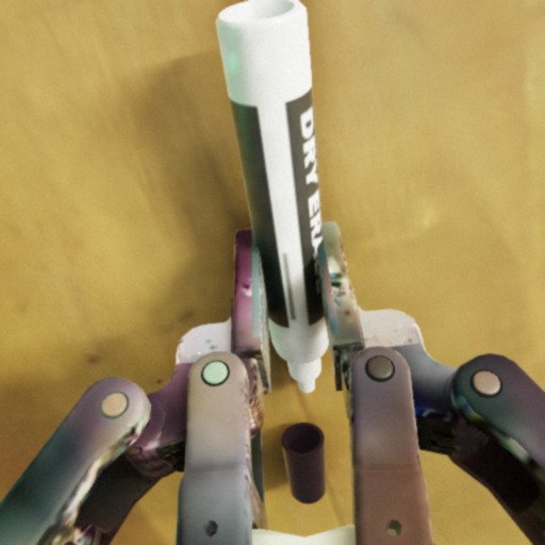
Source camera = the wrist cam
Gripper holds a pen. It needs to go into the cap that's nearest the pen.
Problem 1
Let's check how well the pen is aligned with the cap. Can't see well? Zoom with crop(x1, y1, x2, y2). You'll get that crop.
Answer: crop(230, 300, 420, 490)
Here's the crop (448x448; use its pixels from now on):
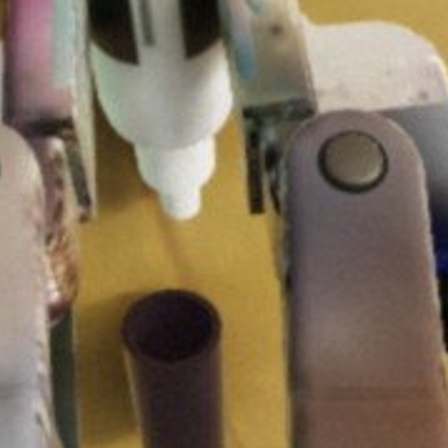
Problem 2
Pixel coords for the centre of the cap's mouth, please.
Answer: (171, 327)
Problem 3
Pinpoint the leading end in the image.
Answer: (181, 204)
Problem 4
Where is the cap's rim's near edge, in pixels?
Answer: (174, 361)
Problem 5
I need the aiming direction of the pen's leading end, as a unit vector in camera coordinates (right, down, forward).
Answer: [0.12, 0.76, 0.64]
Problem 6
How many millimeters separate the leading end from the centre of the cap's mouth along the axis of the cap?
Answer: 21.3 mm
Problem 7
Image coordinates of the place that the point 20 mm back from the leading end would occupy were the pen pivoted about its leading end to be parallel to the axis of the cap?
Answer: (170, 87)
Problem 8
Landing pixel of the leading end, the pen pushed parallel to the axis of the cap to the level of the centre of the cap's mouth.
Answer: (192, 313)
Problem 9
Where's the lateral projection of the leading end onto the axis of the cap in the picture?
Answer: (159, 218)
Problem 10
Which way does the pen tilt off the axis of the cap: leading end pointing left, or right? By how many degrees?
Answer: 1° right
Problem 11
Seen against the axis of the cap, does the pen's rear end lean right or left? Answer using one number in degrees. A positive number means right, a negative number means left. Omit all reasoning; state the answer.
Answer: -1
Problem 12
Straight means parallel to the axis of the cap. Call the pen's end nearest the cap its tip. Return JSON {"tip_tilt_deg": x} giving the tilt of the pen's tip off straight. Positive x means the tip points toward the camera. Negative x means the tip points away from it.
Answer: {"tip_tilt_deg": -8}
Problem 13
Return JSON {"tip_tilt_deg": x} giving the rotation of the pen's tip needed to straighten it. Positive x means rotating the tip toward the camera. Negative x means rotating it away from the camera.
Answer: {"tip_tilt_deg": 8}
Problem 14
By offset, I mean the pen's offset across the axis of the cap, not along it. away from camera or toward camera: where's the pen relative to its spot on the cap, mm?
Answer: away from camera, 2.2 mm
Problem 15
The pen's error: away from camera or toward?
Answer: Away from the camera.
